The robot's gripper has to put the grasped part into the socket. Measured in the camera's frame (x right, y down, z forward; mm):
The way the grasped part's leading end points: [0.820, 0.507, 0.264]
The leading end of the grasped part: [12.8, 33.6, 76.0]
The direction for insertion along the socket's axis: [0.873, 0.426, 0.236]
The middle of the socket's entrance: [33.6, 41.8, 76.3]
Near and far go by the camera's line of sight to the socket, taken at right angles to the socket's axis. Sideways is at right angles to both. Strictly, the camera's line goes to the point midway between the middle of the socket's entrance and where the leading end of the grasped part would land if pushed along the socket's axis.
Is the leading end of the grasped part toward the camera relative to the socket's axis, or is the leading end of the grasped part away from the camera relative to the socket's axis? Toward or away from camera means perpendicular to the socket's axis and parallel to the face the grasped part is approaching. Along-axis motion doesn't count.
away

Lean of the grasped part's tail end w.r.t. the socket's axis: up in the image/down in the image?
up

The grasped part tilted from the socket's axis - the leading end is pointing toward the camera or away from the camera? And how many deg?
away, 4 degrees

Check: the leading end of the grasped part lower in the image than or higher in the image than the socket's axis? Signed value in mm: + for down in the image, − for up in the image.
0
